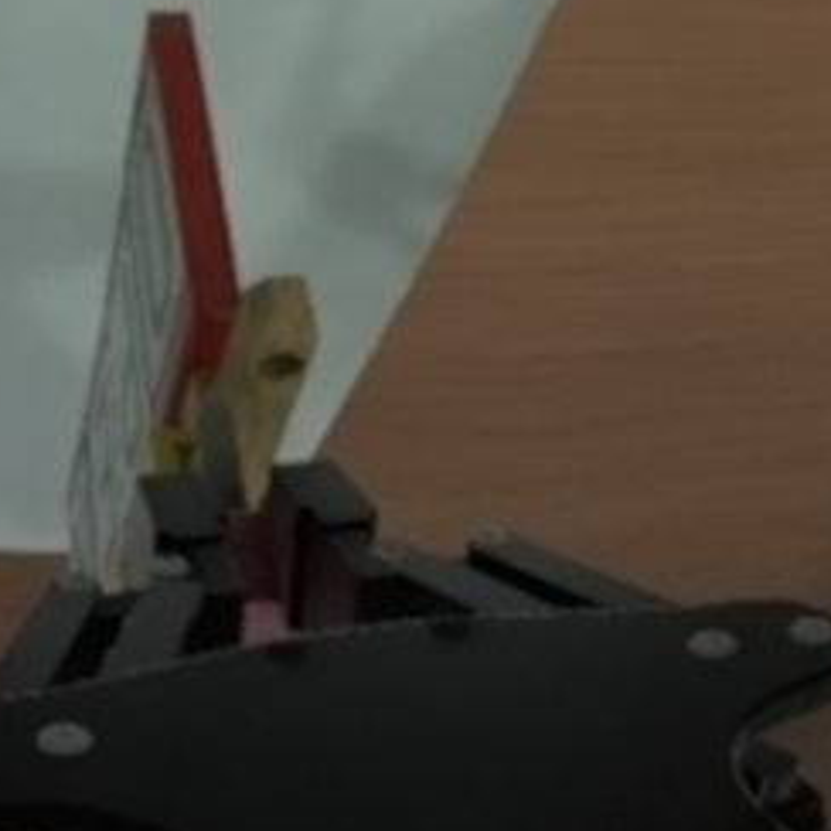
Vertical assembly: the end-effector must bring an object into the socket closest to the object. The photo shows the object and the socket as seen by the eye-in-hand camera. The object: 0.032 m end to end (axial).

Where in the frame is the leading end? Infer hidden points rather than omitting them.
(210, 393)
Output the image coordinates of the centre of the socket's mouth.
(278, 366)
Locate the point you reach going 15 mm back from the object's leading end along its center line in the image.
(225, 498)
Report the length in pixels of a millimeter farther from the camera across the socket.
4.0
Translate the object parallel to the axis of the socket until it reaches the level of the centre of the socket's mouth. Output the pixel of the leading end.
(209, 385)
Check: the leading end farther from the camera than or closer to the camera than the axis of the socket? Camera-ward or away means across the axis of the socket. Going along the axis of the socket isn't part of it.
Farther
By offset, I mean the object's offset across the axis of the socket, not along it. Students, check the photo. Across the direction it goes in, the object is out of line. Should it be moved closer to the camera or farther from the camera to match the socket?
Closer
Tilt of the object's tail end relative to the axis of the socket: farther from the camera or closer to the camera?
Farther
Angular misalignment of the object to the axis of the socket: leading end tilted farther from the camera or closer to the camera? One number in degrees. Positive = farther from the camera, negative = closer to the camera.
-9
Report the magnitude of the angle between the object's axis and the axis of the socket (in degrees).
9
